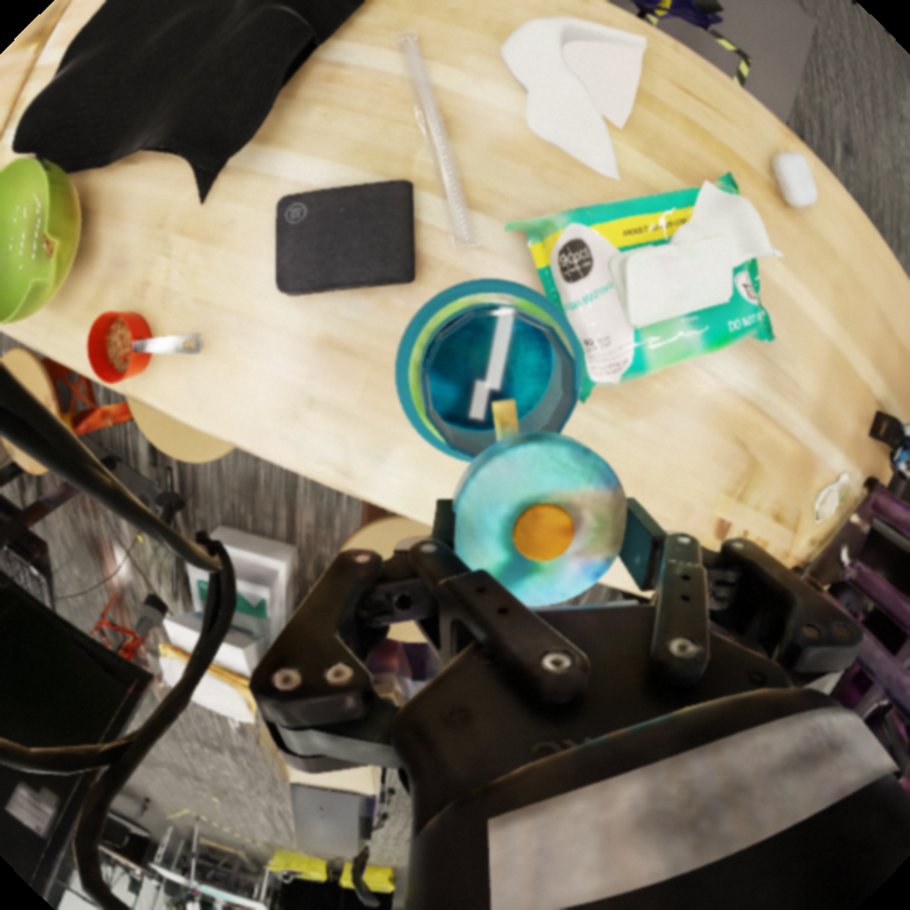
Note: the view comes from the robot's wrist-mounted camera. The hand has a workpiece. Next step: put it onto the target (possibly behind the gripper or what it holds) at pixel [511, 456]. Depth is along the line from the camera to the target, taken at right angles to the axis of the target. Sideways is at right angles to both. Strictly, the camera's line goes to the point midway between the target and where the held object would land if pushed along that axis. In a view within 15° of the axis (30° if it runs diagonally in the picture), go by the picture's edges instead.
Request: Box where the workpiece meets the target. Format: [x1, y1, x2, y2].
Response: [410, 320, 710, 620]
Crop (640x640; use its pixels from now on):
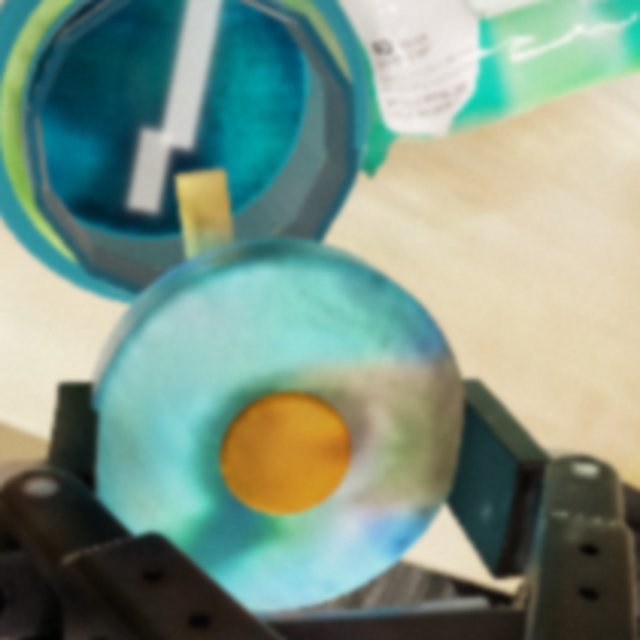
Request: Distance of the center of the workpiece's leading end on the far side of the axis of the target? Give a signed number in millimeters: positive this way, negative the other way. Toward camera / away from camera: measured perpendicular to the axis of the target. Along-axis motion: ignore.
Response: 25.0
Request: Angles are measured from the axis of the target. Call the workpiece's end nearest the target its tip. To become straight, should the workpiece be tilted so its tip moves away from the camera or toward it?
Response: It should be tilted so its tip moves toward the camera.
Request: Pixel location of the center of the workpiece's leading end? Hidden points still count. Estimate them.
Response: (269, 416)
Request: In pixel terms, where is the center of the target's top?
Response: (217, 291)
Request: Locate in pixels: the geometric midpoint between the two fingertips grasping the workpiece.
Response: (267, 421)
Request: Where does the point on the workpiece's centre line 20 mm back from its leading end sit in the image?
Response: (289, 457)
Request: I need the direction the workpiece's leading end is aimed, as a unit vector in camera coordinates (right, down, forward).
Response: [0.01, -0.21, 0.98]
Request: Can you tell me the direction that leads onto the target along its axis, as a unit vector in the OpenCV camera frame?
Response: [-0.02, -0.34, 0.94]
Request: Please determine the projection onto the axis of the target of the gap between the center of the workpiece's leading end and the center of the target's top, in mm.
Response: 6.5 mm
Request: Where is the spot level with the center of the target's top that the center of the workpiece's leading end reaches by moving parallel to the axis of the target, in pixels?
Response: (262, 401)
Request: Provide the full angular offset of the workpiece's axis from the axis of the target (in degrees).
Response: 8°
